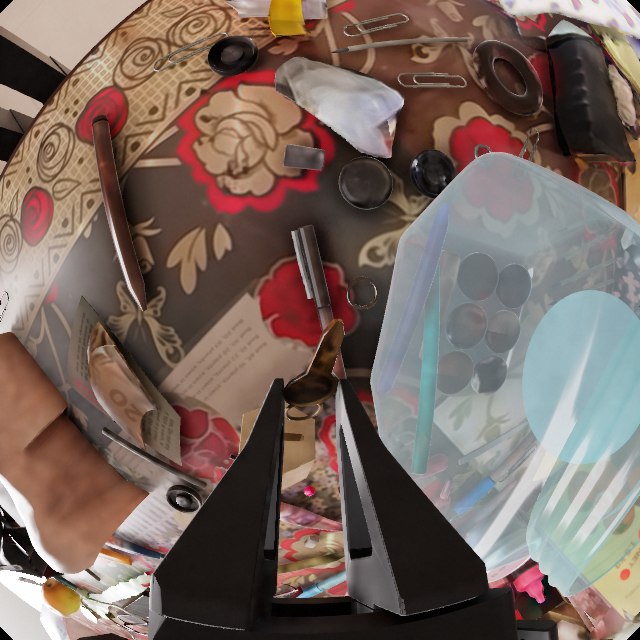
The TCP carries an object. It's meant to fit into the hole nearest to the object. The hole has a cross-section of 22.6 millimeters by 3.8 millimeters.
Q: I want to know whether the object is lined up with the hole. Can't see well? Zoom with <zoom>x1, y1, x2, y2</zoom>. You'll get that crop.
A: <zoom>200, 310, 390, 500</zoom>
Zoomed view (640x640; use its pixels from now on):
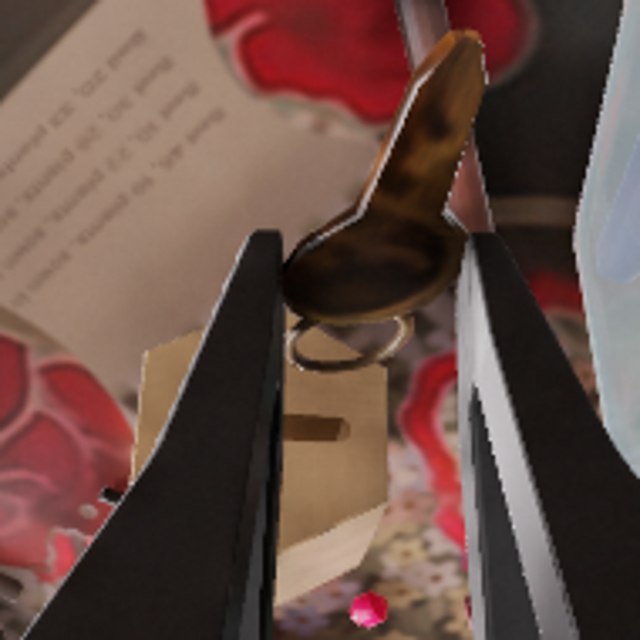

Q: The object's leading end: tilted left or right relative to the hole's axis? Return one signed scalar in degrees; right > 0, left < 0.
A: -6

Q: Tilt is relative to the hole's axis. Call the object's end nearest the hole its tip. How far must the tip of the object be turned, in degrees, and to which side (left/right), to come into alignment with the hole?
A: 6 degrees, right

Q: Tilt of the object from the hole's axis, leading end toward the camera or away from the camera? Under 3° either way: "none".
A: toward

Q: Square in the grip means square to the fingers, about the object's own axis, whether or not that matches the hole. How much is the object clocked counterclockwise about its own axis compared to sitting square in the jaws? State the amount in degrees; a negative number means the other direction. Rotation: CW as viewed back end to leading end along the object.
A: 13

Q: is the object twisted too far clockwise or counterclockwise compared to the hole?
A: counterclockwise

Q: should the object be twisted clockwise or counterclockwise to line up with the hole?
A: clockwise

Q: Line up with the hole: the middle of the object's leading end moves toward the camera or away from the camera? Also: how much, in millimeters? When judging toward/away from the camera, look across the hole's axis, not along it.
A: toward, 4 mm

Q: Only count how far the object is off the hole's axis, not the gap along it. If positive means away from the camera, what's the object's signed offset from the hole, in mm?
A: +4 mm
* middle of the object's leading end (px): (335, 369)
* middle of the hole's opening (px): (262, 425)
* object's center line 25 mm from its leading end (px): (382, 251)
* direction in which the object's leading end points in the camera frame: [-0.24, 0.74, 0.63]
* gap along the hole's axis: 11 mm
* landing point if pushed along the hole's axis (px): (328, 403)
